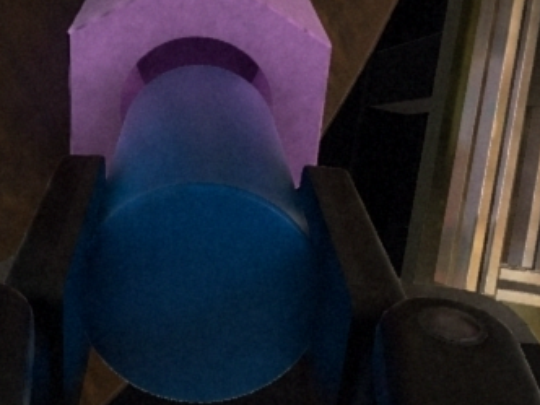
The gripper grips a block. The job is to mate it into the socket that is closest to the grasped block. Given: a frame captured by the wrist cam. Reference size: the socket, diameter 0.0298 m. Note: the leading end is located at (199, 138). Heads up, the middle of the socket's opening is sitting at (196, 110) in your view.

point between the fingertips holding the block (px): (200, 222)
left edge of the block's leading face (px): (122, 137)
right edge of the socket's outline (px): (273, 112)
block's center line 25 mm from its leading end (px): (199, 188)
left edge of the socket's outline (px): (119, 108)
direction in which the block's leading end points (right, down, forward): [-0.01, -0.33, 0.94]
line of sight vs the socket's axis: 22.6°
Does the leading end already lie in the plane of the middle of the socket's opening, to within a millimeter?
no
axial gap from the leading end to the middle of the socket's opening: 4.8 mm
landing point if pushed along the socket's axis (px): (199, 128)
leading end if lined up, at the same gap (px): (196, 120)
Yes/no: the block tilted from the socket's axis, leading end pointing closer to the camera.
no
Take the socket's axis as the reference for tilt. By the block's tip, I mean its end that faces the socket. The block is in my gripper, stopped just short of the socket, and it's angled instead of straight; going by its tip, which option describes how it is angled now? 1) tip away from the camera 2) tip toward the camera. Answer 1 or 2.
1
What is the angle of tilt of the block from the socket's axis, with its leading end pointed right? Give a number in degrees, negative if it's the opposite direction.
-0.5
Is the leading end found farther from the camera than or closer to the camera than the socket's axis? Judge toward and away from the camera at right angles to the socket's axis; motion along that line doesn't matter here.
farther
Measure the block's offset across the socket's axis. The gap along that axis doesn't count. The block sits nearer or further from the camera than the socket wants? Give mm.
Further, 3.8 mm.
